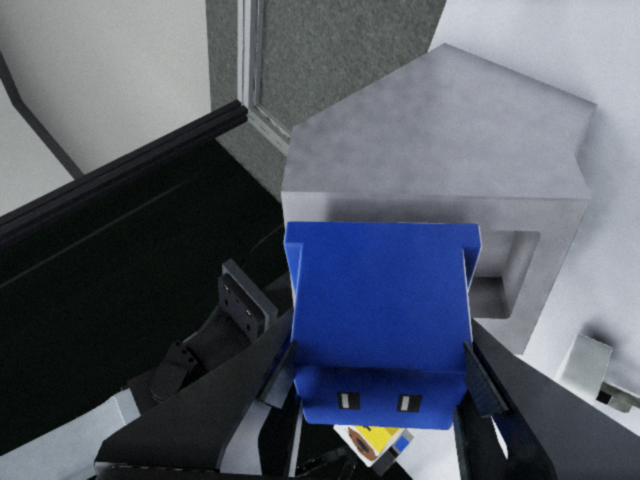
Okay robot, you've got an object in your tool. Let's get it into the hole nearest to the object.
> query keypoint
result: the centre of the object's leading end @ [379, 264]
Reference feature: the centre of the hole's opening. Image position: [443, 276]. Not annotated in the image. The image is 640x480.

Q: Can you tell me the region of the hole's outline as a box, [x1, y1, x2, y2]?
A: [363, 226, 542, 319]
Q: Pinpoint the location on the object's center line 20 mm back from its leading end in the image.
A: [379, 321]
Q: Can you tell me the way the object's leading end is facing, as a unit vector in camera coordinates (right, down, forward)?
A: [0.07, -0.81, 0.58]
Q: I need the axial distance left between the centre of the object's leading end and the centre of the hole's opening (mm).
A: 13.4 mm
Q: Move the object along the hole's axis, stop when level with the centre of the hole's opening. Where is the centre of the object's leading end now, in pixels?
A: [379, 234]
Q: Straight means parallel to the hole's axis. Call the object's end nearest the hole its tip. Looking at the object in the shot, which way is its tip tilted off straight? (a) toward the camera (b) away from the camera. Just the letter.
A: a
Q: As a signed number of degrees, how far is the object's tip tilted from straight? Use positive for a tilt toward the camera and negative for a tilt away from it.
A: +8°
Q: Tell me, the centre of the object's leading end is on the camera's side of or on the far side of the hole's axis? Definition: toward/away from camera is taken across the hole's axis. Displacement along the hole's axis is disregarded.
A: camera's side
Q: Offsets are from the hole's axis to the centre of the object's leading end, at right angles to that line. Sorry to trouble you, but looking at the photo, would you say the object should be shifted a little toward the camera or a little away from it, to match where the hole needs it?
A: away
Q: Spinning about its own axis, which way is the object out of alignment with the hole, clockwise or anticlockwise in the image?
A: It's out anticlockwise.
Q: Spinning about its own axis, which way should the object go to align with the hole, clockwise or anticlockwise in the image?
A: It should go clockwise.
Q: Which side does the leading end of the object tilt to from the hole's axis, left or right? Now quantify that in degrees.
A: right, 1°
